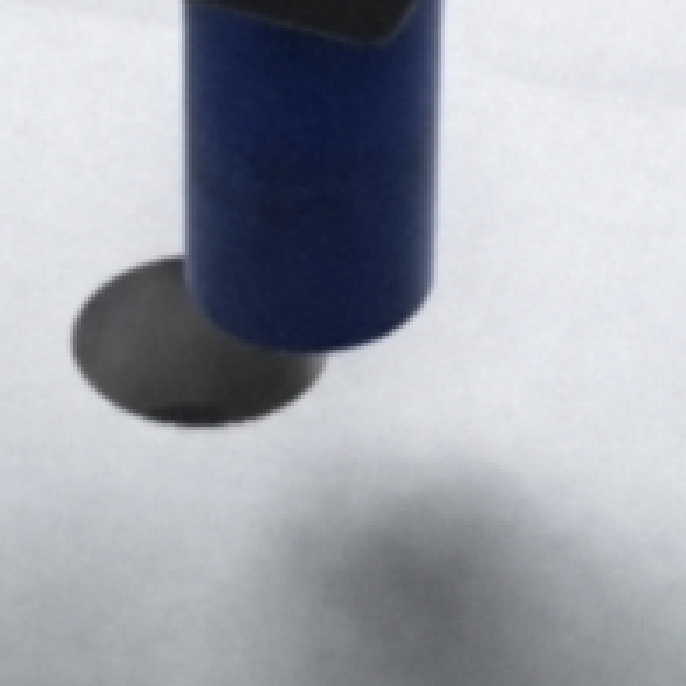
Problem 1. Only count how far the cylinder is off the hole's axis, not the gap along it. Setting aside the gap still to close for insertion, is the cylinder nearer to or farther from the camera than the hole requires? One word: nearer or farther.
nearer

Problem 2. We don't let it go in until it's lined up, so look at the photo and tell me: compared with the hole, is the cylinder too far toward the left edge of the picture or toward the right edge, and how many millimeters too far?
Toward the right edge, 7 mm

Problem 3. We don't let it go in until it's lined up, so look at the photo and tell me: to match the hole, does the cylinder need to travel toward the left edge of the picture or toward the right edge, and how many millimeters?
Toward the left edge, 7 mm

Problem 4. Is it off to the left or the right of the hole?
right
